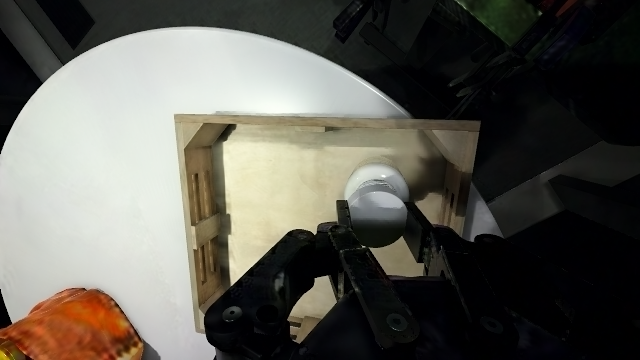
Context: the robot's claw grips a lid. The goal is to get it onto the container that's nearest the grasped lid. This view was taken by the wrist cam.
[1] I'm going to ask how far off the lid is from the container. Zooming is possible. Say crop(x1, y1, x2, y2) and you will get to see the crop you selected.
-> crop(330, 150, 430, 250)
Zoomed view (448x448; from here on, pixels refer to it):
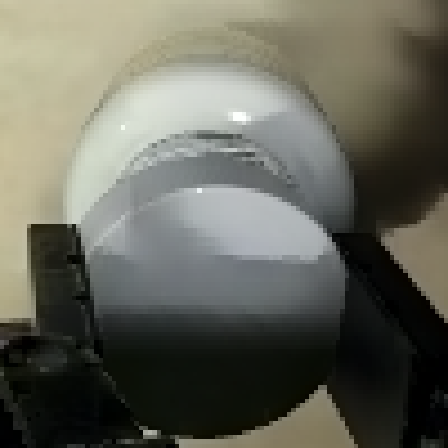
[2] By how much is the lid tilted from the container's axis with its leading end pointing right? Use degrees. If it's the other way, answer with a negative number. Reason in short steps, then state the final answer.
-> Leading end at [195, 282]
10 mm back along its center line: [208, 314]
If it were straight, that would be at [194, 306]
The difference has a component of 13.7 px right
At about 7.35 px/mm, that's 13.7 / 7.35 = 1.9 mm
Its rear end leans asin(1.9 / 10) = 11° that way, so its leading end points left
Answer: -11
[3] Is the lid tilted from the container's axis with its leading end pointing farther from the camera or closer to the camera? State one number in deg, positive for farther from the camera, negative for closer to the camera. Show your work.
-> Leading end at [195, 282]
10 mm back along its center line: [208, 314]
If it were straight, that would be at [194, 306]
The difference has a component of 7.7 px farther from the camera
At about 6.77 px/mm, that's 7.7 / 6.77 = 1.1 mm
Its rear end leans asin(1.1 / 10) = 6° that way, so its leading end points closer to the camera
Answer: -6
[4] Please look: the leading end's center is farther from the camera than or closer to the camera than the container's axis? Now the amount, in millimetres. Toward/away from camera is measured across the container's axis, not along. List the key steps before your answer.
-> Leading end at [195, 282], container at [204, 247]
Gap along the axis ≈ 30.7 mm
Pushed straight on, it lands at [197, 222]
Its miss has a component of 24.7 px closer to the camera
Scale that way ≈ 5.5 px/mm
Offset = 24.7 / 5.5 = 4.5 mm
Answer: 4.5 mm closer
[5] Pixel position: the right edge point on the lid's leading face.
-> [331, 277]
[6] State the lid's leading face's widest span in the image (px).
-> 274
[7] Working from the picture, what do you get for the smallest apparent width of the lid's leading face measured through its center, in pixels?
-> 241
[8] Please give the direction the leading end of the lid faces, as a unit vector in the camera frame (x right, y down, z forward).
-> [0.02, -0.32, 0.95]
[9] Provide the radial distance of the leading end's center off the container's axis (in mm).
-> 4.7
